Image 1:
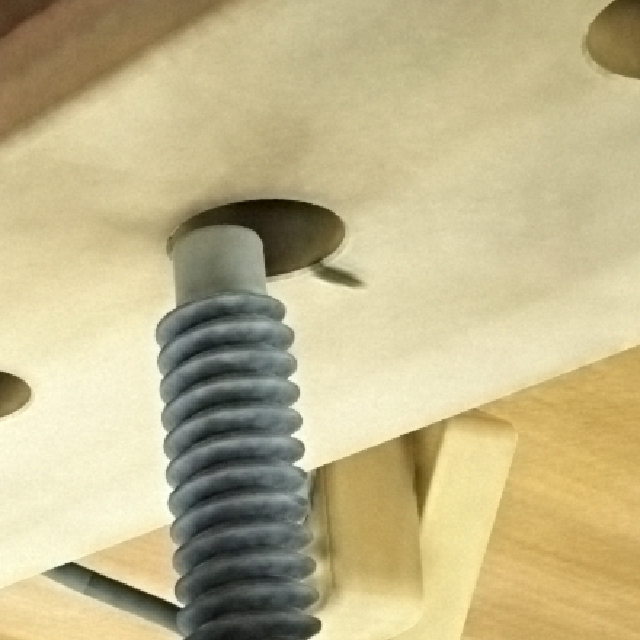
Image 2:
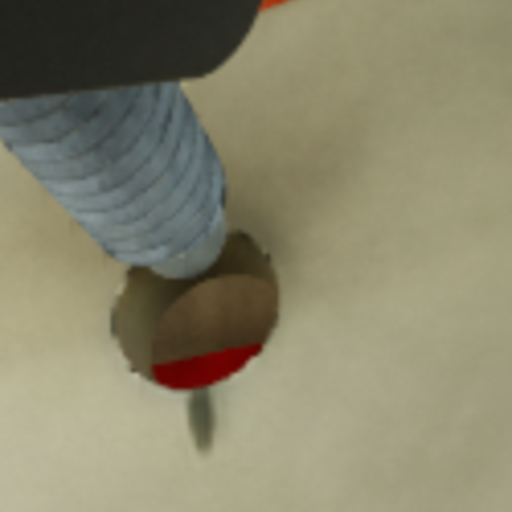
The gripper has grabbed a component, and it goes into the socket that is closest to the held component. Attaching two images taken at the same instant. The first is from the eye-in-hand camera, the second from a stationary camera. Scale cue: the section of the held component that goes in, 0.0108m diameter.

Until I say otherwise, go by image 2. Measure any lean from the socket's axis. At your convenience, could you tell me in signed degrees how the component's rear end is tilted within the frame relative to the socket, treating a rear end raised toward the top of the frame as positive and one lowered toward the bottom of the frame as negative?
-2°
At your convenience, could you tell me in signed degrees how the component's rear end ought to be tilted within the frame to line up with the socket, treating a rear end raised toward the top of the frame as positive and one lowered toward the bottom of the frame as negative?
+2°
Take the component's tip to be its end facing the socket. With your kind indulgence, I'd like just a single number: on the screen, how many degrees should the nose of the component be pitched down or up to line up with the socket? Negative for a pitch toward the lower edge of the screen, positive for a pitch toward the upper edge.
-2°
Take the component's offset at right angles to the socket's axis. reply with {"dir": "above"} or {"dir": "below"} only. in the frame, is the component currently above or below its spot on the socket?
{"dir": "above"}
